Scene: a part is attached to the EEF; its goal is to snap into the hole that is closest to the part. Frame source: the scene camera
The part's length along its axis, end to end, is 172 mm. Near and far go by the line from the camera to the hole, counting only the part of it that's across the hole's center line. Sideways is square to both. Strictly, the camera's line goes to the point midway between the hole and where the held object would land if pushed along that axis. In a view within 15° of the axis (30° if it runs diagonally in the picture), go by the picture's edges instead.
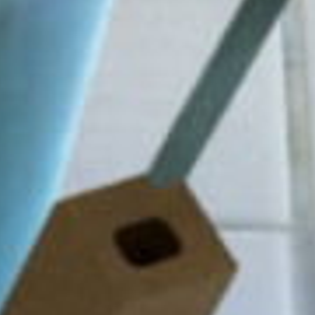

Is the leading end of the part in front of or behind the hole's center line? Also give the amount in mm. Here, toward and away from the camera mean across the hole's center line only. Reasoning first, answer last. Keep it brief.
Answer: Leading end at (167, 174), hole at (147, 242)
Gap along the axis ≈ 9.4 mm
Pushed straight in, it lands at (139, 227)
Its miss has a component of 9.6 px away from the viewer
Scale that way ≈ 7.65 px/mm
Offset = 9.6 / 7.65 = 1.3 mm
Final answer: 1.3 mm behind

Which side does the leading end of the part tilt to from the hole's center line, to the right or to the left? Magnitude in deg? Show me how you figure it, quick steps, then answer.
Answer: Leading end at (167, 174)
20 mm back along its center line: (231, 59)
If it were straight, that would be at (228, 57)
The difference has a component of 4.4 px to the right
At about 10.26 px/mm, that's 4.4 / 10.26 = 0.4 mm
Its rear end leans asin(0.4 / 20) = 1° that way, so its leading end points to the left
Final answer: 1 deg left

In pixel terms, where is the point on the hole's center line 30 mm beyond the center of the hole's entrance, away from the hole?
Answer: (239, 68)

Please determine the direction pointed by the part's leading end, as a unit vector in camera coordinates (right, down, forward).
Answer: [-0.34, 0.58, 0.74]
